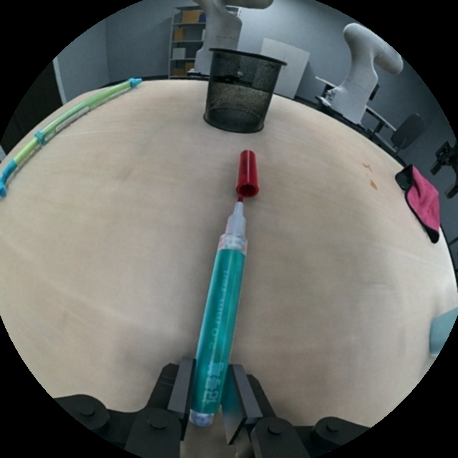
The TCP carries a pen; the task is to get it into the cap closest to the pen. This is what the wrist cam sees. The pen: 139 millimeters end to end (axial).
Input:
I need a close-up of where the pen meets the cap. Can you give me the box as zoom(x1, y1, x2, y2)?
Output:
zoom(190, 150, 290, 250)
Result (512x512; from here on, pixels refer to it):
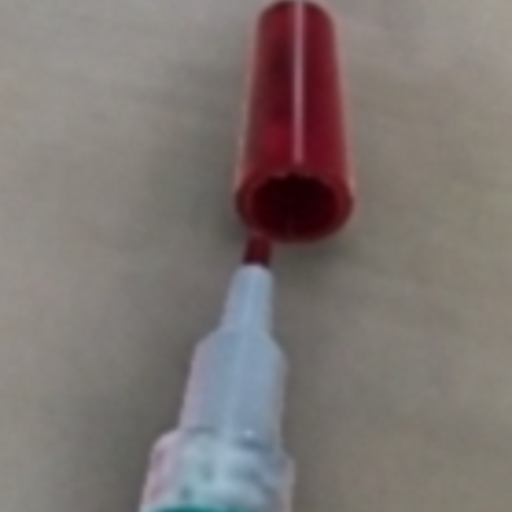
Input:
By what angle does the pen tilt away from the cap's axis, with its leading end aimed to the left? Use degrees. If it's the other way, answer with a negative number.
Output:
-5
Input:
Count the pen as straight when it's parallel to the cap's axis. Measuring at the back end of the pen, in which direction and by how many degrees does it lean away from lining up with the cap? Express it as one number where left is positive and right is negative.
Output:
+5°
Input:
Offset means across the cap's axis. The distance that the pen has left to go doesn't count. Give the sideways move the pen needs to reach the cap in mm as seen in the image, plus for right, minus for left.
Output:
+4 mm
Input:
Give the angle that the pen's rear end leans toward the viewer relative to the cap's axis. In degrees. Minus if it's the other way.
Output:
+2
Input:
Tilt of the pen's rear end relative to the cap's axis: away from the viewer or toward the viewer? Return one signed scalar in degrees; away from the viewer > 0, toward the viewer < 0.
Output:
-2
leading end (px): [260, 238]
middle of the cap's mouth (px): [293, 206]
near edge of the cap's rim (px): [295, 174]
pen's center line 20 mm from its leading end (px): [240, 358]
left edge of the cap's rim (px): [249, 204]
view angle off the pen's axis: 47 deg
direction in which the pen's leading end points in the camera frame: [0.16, -0.84, 0.52]
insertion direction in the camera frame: [0.08, -0.86, 0.50]
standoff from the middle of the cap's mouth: 7 mm
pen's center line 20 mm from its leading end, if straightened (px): [254, 362]
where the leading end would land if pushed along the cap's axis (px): [262, 201]
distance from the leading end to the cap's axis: 4 mm
